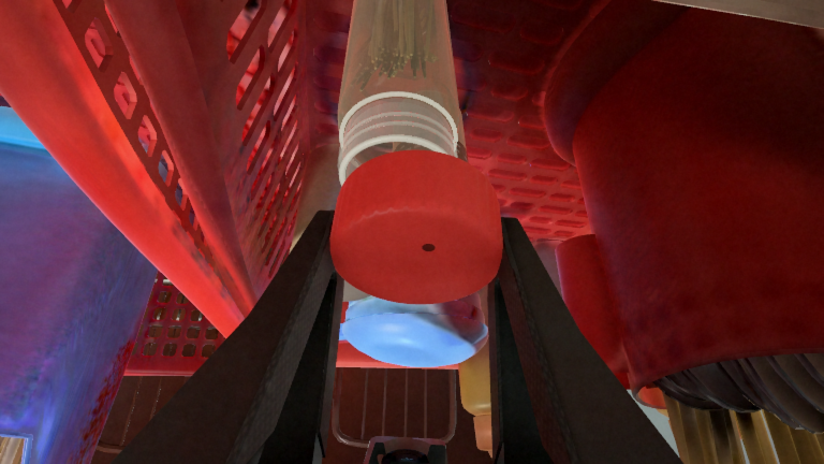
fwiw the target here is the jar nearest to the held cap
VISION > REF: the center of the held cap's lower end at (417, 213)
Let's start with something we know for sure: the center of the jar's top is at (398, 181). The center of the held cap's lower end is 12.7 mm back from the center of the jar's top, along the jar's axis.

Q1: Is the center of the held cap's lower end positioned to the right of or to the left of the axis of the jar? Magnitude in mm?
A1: 5 mm right
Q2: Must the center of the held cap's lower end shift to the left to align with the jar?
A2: Yes
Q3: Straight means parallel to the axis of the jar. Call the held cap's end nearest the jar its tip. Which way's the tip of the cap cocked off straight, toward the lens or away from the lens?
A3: Away
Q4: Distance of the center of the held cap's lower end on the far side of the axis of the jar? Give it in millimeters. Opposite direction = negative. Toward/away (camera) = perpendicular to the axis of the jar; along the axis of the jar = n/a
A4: -2
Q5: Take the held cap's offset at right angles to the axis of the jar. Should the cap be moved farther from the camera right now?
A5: Yes
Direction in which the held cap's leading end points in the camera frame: [0.04, -0.78, 0.63]
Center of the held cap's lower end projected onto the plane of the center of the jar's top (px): (416, 177)
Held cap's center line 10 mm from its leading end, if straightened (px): (418, 246)
